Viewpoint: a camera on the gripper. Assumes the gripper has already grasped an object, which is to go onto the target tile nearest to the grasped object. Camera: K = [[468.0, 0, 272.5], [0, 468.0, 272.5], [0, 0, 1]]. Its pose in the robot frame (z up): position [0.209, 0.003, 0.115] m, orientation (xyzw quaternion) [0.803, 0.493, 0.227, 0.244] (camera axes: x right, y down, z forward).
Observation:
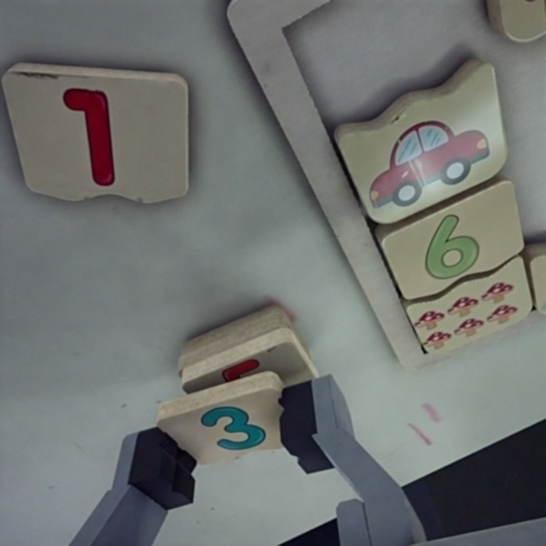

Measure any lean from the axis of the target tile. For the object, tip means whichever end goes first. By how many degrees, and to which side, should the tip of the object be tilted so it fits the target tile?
5° to the left

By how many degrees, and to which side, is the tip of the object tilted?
5° to the right

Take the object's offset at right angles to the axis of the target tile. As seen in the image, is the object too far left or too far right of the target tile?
Too far left

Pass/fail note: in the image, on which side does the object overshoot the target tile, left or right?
Left

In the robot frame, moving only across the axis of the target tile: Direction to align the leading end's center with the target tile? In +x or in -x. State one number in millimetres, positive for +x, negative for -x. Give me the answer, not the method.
1

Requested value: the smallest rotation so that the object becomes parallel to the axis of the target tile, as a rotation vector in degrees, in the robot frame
[-5, 1, 0]

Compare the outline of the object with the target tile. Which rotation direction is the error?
Clockwise

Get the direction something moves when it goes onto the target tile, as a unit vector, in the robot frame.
[0.00, 0.00, -1.00]

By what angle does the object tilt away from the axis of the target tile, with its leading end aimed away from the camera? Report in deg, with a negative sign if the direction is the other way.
-1

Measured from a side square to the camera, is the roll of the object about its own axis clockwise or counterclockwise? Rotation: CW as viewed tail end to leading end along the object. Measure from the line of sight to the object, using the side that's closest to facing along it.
Counterclockwise

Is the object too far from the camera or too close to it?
Too far from the camera, by 2 mm.

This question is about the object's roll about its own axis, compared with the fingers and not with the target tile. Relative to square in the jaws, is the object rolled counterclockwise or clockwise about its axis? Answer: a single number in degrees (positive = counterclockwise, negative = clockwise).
-1

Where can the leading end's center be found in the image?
[235, 413]

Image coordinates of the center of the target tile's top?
[255, 390]

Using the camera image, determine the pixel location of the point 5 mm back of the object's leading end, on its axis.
[235, 429]

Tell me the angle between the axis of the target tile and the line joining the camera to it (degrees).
52

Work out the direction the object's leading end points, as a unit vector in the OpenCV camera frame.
[-0.04, -0.64, 0.77]

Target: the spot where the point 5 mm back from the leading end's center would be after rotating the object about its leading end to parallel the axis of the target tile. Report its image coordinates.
[236, 428]
